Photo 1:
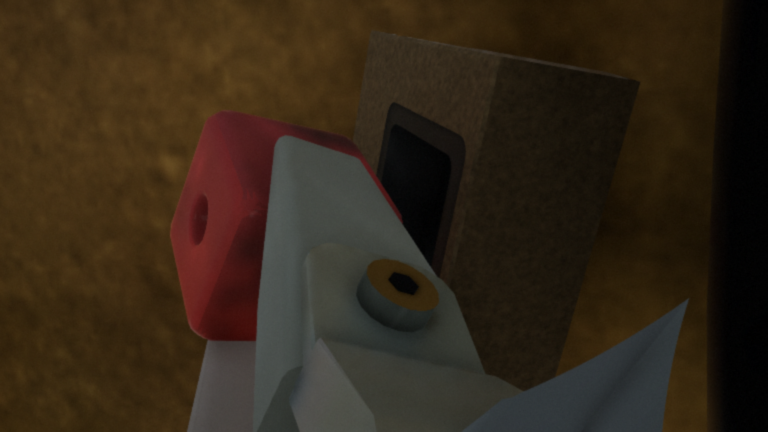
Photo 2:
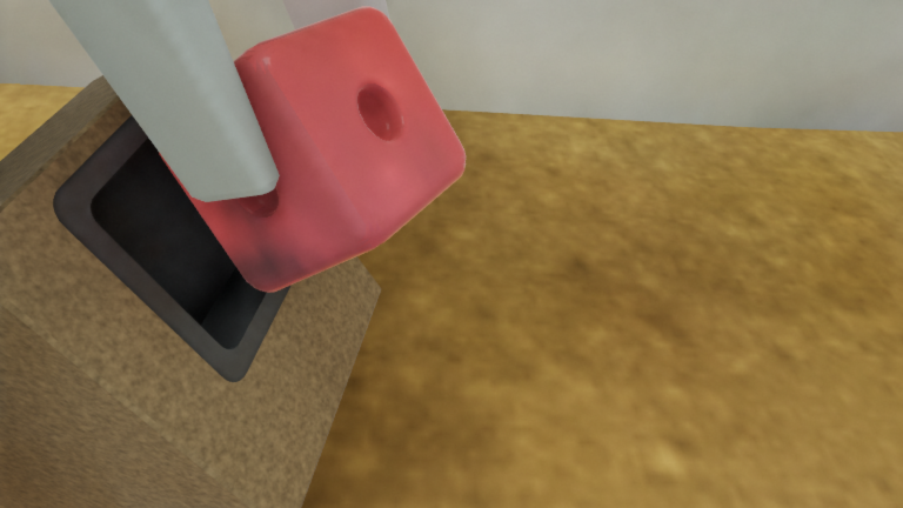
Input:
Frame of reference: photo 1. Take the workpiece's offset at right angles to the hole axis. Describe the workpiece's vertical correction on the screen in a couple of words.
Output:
Move it up

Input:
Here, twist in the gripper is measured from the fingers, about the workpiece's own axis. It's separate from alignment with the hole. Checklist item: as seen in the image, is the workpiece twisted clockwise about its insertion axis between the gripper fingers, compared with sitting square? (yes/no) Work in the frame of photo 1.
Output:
Yes

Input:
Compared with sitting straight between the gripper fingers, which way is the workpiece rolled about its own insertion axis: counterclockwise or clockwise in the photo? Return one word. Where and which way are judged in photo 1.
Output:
clockwise

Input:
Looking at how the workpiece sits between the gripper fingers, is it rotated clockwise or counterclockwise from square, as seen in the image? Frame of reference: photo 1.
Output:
Clockwise

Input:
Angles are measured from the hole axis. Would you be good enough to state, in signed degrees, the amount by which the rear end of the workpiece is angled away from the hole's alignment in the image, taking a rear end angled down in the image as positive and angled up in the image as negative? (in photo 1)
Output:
-3°

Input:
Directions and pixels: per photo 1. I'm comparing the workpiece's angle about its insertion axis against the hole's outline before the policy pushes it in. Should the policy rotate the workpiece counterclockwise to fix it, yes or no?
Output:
Yes.

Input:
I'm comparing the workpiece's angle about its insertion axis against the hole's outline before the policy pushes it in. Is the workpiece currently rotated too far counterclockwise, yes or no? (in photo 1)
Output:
No.

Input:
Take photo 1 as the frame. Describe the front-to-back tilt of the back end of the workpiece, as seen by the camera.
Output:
Leaning toward the camera
